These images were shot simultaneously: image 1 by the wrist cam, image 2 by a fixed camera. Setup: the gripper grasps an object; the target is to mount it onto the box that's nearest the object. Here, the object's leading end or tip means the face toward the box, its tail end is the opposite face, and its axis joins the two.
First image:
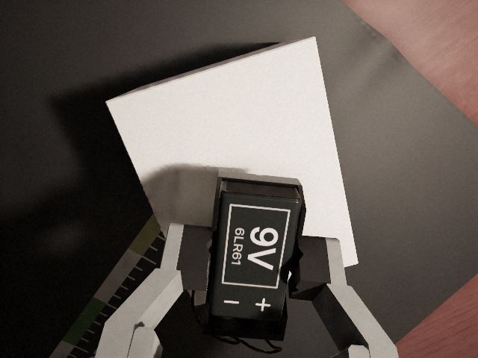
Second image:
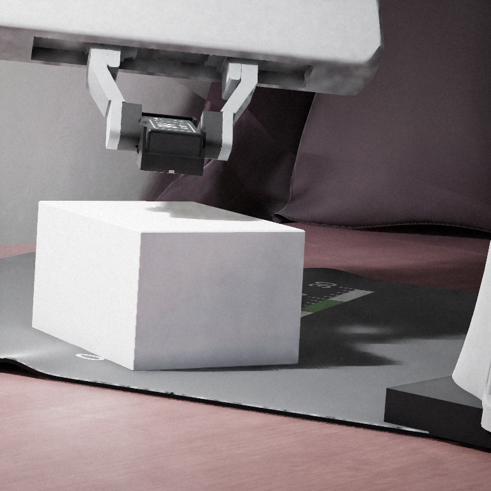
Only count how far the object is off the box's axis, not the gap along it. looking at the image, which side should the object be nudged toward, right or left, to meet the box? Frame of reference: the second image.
right
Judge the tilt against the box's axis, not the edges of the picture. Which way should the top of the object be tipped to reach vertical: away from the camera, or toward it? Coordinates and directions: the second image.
away
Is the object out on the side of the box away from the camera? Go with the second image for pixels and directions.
Yes
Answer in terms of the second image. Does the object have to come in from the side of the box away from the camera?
Yes
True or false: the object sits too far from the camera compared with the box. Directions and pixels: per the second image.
True
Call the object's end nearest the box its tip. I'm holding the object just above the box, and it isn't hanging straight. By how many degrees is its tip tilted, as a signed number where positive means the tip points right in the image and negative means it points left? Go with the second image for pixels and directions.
-3°
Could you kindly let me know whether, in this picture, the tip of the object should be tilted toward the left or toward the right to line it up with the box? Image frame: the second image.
The tip should be tilted toward the right.
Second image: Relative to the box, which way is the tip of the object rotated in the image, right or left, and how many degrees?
Left, 3 degrees
